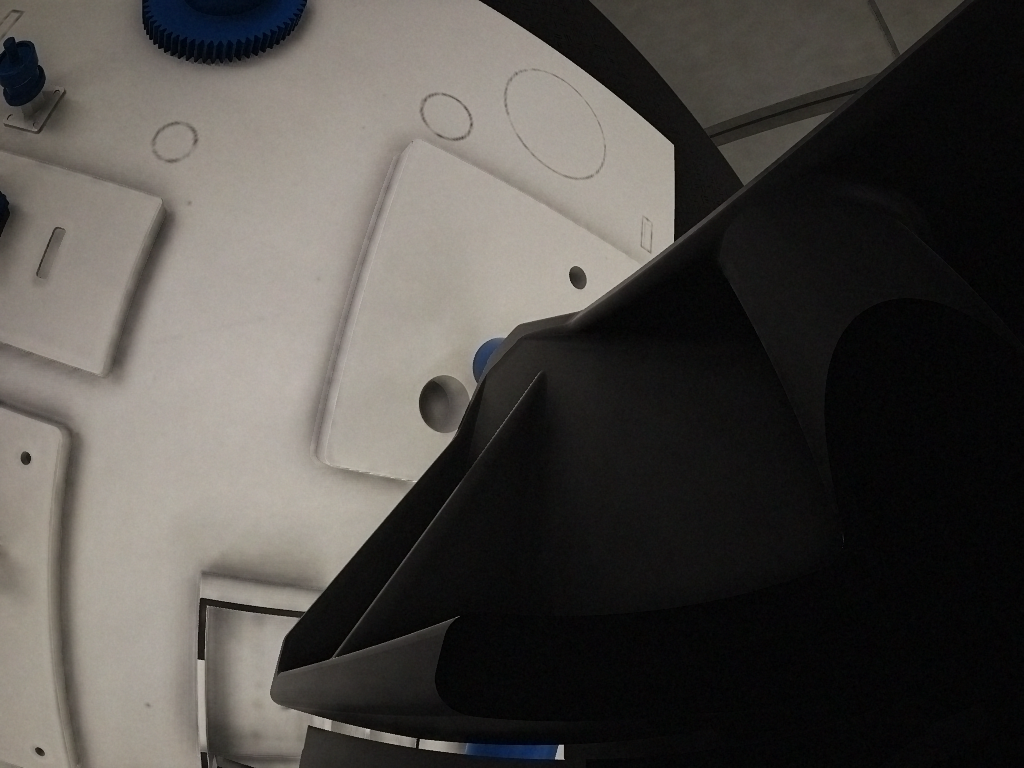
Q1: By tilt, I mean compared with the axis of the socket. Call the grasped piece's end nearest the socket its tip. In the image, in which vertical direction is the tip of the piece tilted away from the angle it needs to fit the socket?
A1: Up
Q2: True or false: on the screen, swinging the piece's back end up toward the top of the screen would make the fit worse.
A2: False
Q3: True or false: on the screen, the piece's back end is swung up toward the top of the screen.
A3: False
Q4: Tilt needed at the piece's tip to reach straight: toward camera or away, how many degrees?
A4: Toward, 16°
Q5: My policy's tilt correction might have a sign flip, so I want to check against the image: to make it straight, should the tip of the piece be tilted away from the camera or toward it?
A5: The tip should be tilted toward the camera.
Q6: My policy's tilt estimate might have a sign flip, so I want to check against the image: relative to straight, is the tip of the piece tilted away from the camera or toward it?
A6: The tip is tilted away from the camera.
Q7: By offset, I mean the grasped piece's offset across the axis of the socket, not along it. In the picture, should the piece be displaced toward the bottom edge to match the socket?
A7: Yes
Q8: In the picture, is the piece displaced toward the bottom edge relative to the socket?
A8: No
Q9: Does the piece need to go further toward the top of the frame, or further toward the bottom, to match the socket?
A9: Further toward the bottom
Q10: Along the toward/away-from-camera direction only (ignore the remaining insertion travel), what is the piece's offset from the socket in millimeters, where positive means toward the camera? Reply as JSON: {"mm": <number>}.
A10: {"mm": -9.5}
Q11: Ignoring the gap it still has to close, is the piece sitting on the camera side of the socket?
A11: No
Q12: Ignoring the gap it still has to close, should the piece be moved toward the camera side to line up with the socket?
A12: Yes
